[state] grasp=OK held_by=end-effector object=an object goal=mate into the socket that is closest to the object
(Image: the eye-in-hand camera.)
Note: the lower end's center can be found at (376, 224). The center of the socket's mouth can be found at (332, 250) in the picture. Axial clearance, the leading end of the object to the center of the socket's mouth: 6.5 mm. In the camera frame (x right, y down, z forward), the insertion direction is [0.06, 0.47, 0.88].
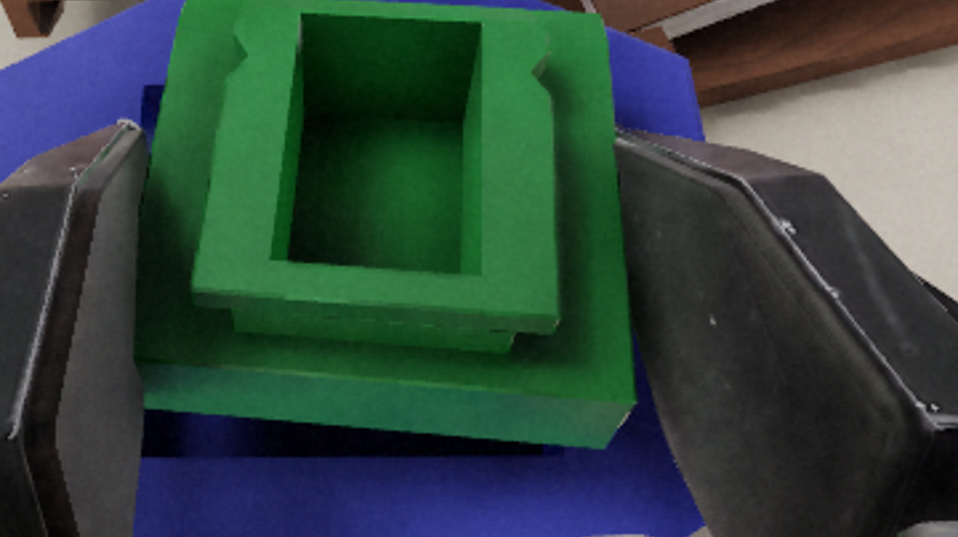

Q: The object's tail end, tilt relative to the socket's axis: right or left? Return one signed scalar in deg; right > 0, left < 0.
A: 1

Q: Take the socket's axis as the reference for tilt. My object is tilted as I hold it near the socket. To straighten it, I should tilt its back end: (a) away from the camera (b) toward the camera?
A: b

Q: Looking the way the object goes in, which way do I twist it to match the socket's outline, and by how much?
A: Counterclockwise, 5°

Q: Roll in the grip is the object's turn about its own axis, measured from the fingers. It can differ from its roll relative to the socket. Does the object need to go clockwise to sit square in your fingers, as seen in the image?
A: No

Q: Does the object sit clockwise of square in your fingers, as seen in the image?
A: Yes
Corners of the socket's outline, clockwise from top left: (143, 84), (519, 75), (565, 455), (112, 458)
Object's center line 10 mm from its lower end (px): (380, 172)
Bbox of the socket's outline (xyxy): [112, 75, 565, 458]
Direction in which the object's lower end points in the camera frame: [0.04, 0.54, 0.84]
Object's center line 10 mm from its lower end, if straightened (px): (378, 179)
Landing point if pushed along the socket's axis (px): (374, 250)
